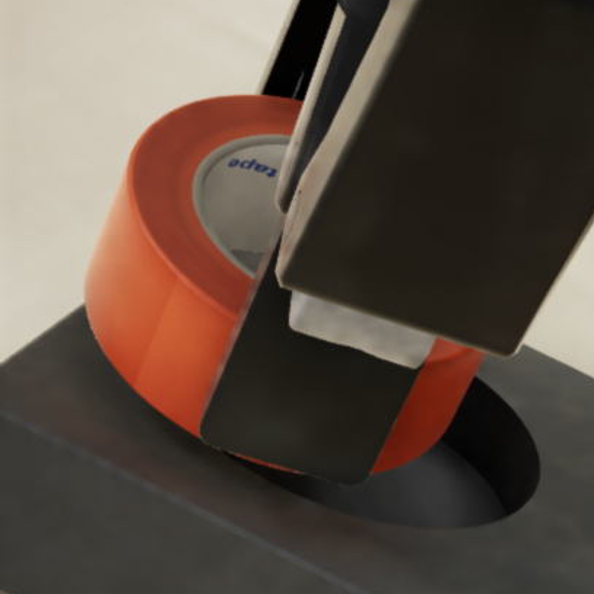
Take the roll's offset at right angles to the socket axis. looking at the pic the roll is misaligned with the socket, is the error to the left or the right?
to the left
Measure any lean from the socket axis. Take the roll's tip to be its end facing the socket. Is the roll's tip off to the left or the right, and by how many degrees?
The left, 4°
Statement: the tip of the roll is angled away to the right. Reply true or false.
false
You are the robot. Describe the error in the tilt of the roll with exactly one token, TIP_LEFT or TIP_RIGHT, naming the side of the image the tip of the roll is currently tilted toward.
TIP_LEFT
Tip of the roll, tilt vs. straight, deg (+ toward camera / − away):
-11°
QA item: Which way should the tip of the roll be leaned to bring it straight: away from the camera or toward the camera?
The tip should be leaned 11° toward the camera.
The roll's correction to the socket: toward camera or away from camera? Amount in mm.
Away from camera, 3.7 mm.
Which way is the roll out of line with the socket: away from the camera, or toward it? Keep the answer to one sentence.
It is out of line toward the camera.
